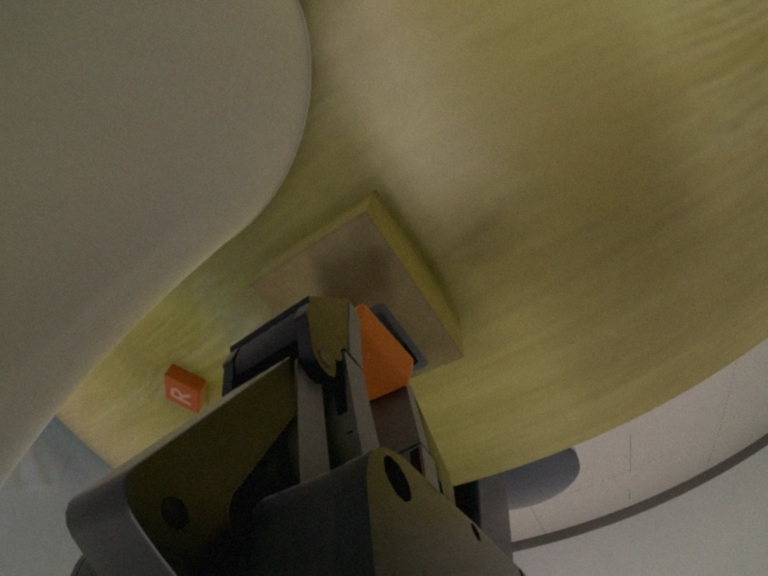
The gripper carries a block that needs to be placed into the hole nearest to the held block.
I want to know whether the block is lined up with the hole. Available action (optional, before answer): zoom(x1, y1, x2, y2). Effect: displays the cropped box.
zoom(270, 190, 500, 420)
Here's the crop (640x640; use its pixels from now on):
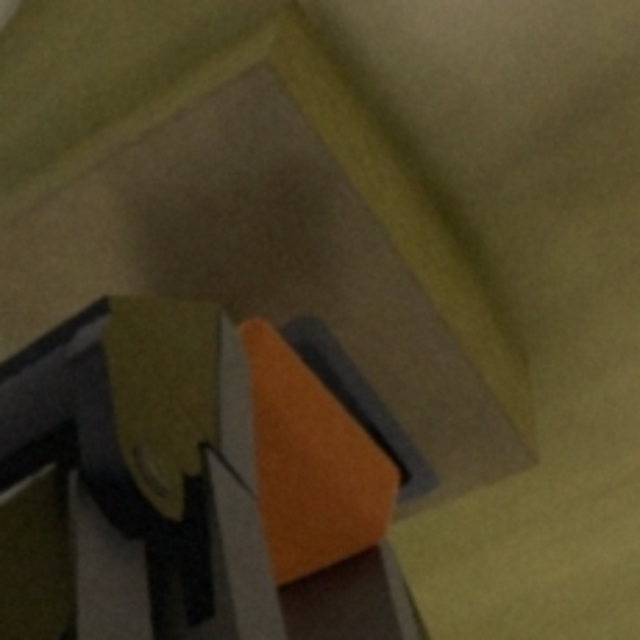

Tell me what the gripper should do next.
Swing the block's rear end 6° right, pivoting on its leading end. Turn it 7° clockwise, as seen from its rear end. Move the block 0.43 cm right and 1.83 cm away from the camera. Then guide it straight in.

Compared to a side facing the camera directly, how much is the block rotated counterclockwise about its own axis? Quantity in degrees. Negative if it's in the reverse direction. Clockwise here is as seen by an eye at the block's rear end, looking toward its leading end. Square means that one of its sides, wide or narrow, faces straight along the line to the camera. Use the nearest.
-31
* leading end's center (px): (251,440)
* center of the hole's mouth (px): (278,449)
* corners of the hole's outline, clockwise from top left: (139,416), (307,335), (417,480), (254,544)
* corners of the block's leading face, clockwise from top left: (104,408), (261,307), (406,470), (244,548)
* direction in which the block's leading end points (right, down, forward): [0.20, -0.47, 0.86]
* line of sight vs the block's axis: 41°
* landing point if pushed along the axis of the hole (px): (271,357)
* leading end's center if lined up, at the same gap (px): (260,535)
